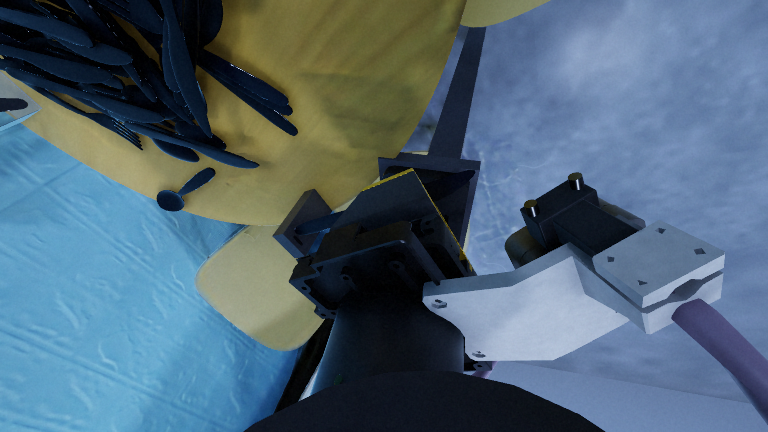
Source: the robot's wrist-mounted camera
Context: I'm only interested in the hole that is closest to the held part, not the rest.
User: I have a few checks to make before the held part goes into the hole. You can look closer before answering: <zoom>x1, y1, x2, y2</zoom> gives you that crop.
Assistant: <zoom>260, 180, 360, 280</zoom>
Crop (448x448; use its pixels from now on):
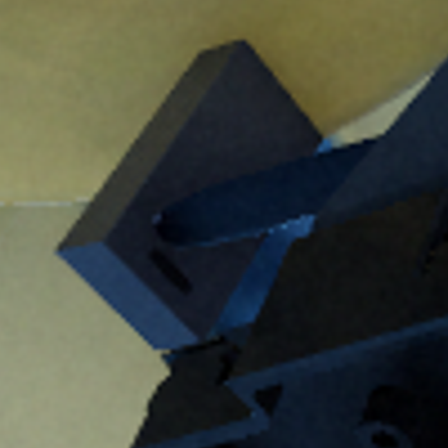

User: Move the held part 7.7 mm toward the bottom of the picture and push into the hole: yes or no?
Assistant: No. Swing the held part's tail end 4 deg toward the bottom of the picture and 2 deg toward the viewer, pivoting on its leading end. Then make that move, and slide it straight in.
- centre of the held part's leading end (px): x=163, y=233
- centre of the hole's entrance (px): x=170, y=271
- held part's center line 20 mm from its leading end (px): x=235, y=211
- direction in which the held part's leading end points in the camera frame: [-0.84, 0.23, 0.50]
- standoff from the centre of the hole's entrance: 0.4 mm
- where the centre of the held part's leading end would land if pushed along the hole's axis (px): x=161, y=233
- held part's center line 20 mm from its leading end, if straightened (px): x=233, y=219
